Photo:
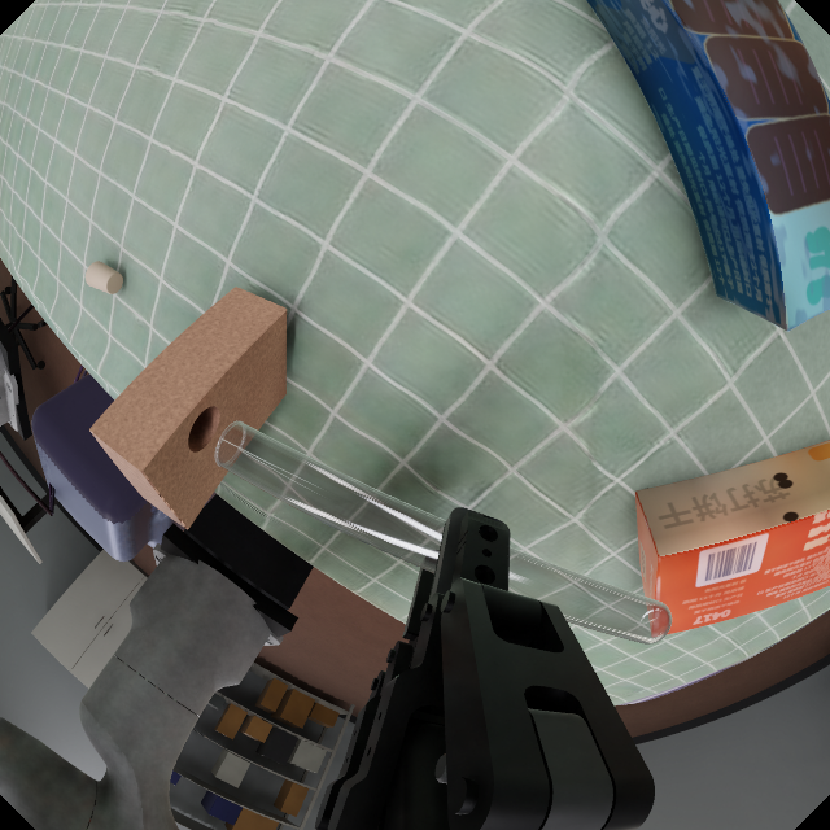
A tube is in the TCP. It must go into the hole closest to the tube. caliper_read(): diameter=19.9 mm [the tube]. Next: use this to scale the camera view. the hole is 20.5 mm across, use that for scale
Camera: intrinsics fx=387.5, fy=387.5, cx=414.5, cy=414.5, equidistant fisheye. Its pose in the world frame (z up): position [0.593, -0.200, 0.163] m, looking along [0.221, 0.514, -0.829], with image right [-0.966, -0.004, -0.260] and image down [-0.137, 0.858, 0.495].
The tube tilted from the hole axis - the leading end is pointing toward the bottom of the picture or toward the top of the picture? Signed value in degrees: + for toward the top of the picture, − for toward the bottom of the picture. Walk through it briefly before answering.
Leading end at (229, 443)
50 mm back along its center line: (340, 501)
If it were straight, that would be at (340, 504)
The difference has a component of 2.4 px toward the top of the picture
At about 2.7 px/mm, that's 2.4 / 2.7 = 0.9 mm
Its back end leans asin(0.9 / 50) = 1° that way, so its leading end points toward the bottom of the picture
Answer: -1

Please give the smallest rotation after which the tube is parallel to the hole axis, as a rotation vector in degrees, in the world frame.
[-1, -1, -4]

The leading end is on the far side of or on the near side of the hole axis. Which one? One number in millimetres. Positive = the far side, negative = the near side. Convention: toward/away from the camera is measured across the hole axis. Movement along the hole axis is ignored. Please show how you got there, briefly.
Leading end at (229, 443), hole at (204, 429)
Gap along the axis ≈ 12.2 mm
Pushed straight in, it lands at (206, 429)
Its miss has a component of 1.7 px to the far side
Scale that way ≈ 1.13 px/mm
Offset = 1.7 / 1.13 = 1.5 mm
Answer: 1.5

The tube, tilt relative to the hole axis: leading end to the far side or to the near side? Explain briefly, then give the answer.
If it were straight, the tube would be seen about 66° from end-on
It's seen about 63° from end-on
Its back end leans 66 - 63 = 3° to the near side, so its leading end points to the far side
Answer: far side

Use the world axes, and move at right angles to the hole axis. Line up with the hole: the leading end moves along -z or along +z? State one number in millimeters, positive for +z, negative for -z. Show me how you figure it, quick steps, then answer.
Move toward the bottom of the picture ≈ 0.5 mm, along [0.23, 0.59, 0.78]
Move to the far side ≈ -1.5 mm, along [0.28, 0.72, -0.63]
z: 0.5 × 0.78 + -1.5 × -0.63 = 1.3 mm
Answer: 1.3

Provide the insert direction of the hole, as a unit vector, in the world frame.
[0.93, -0.36, 0.00]

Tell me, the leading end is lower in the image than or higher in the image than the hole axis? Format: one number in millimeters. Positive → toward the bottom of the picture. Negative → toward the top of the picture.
-0.5
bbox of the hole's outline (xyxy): [188, 406, 219, 452]
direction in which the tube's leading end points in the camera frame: [-0.91, -0.40, 0.08]
